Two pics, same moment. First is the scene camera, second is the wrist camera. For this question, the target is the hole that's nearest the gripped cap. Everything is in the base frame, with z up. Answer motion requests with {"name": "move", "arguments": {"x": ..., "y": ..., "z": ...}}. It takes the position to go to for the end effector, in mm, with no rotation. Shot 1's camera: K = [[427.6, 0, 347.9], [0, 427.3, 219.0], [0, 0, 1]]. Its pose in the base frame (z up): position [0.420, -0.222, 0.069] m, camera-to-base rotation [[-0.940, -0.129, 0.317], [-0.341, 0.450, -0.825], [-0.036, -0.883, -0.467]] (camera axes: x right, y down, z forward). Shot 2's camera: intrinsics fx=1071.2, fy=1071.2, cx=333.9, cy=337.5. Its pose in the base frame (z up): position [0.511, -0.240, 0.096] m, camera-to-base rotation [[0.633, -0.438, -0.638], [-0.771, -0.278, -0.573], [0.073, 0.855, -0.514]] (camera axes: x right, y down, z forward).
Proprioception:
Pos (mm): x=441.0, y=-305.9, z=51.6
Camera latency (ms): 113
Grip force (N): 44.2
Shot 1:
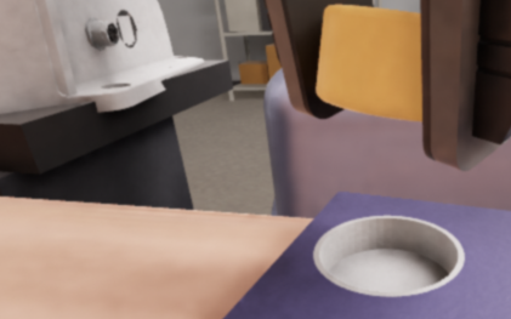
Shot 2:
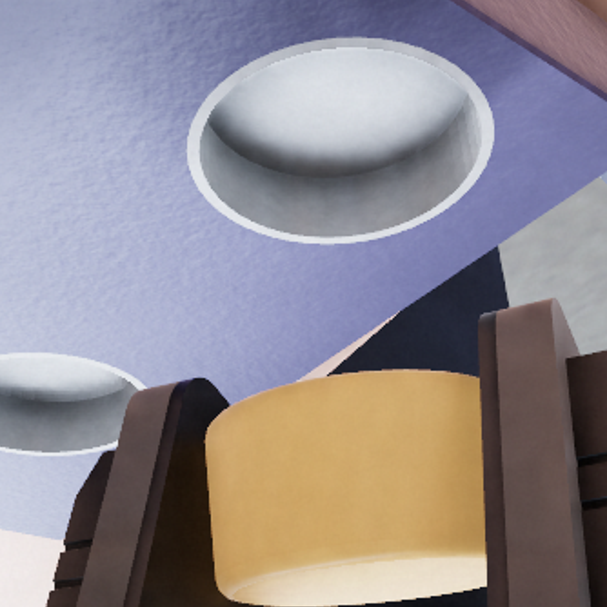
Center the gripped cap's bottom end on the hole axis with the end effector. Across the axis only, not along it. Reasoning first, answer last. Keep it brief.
Now at x=441.0, y=-305.9, z=51.6
Move by x=0.8, y=-0.1, z=0.0
x: 441.0 + 0.8 = 441.8
y: -305.9 - 0.1 = -306.0
z: 51.6 + 0.0 = 51.6
=> {"name": "move", "arguments": {"x": 441.8, "y": -306.0, "z": 51.6}}

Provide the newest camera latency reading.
113 ms
